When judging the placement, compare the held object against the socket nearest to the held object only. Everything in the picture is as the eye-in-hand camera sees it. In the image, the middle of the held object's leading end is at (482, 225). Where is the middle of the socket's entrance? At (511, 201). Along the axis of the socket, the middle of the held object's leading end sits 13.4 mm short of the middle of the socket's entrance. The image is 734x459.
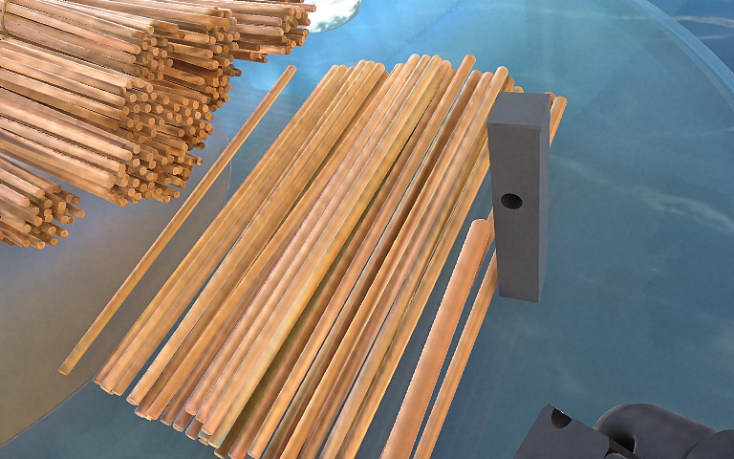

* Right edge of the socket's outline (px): (522, 204)
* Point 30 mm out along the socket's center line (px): (491, 264)
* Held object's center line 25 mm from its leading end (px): (461, 279)
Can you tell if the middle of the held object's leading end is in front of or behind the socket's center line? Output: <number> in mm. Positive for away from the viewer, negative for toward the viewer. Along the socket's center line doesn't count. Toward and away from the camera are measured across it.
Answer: 2.1
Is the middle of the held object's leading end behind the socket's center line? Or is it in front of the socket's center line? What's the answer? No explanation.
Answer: Behind
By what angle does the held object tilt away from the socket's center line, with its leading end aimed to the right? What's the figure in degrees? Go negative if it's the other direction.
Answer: 0.7
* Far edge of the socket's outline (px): (508, 208)
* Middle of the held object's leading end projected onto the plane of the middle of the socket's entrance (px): (491, 199)
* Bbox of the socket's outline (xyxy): [500, 193, 522, 209]
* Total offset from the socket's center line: 7.3 mm
